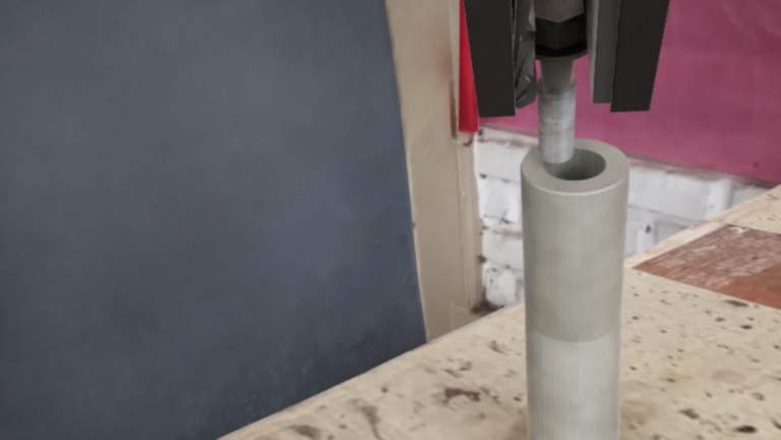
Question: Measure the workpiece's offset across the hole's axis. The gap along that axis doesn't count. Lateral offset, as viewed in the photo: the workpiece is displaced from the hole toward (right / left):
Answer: Left

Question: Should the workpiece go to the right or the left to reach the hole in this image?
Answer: The right

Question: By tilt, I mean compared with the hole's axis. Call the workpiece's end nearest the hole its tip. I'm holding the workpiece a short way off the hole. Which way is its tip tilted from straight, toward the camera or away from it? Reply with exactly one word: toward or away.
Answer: away

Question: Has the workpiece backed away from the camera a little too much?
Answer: Yes
